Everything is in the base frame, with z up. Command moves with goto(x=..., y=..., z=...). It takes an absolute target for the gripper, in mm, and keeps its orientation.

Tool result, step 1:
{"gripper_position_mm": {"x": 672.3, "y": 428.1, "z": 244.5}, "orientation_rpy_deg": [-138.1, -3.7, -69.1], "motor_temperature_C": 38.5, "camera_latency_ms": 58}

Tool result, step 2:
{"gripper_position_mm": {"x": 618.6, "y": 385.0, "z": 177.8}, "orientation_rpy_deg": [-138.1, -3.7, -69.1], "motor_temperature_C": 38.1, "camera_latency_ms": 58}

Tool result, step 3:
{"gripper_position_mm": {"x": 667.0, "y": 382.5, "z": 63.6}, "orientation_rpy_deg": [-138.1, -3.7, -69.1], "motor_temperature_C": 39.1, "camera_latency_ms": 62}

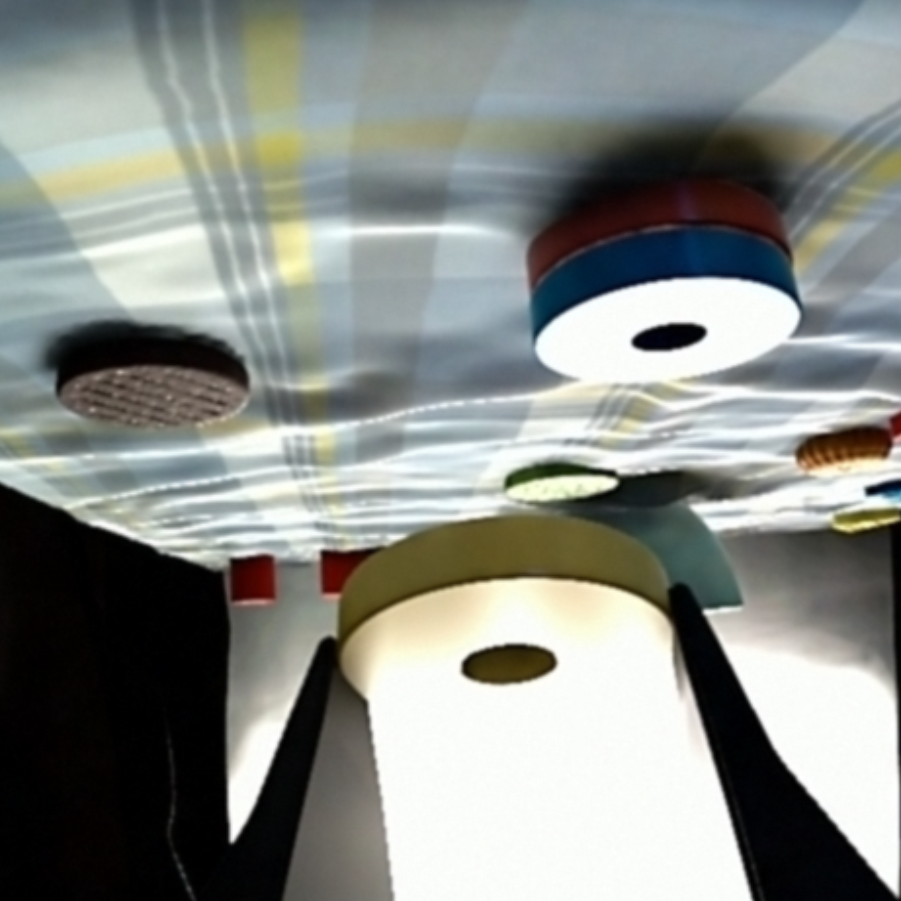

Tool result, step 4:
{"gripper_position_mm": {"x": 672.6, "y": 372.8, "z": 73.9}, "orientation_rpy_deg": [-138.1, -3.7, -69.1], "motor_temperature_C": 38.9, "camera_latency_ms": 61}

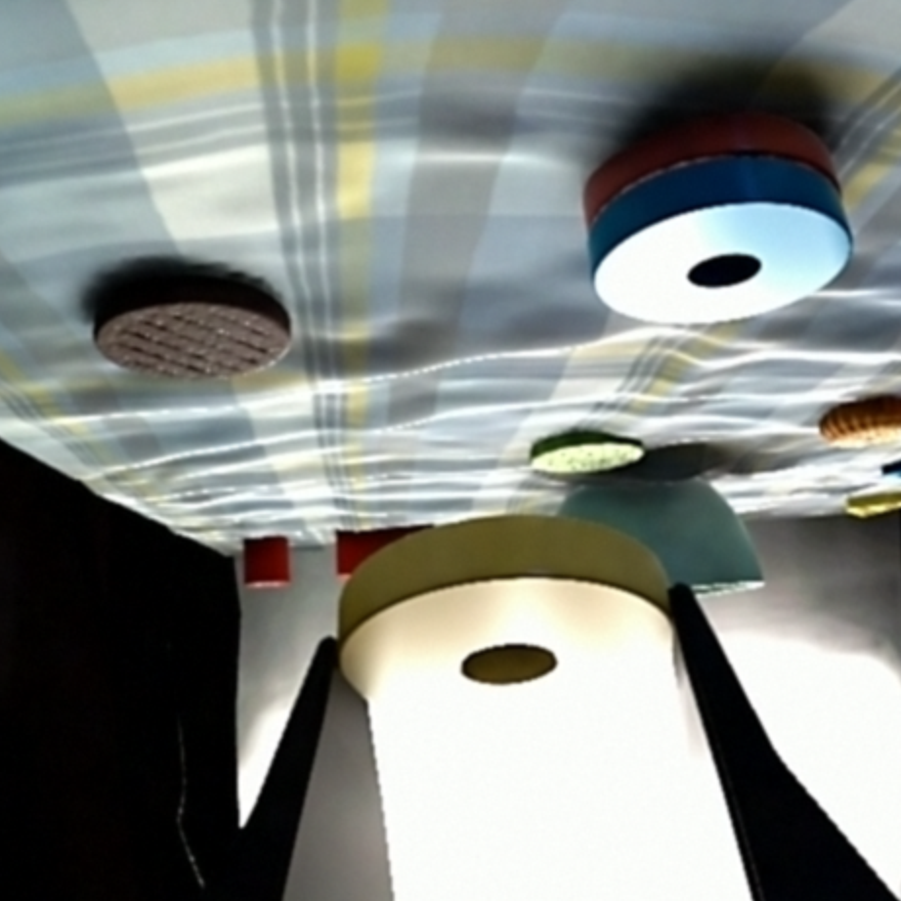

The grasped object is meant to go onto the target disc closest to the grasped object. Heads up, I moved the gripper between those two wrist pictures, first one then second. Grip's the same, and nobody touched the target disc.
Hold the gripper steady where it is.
goto(x=672.6, y=372.8, z=73.9)
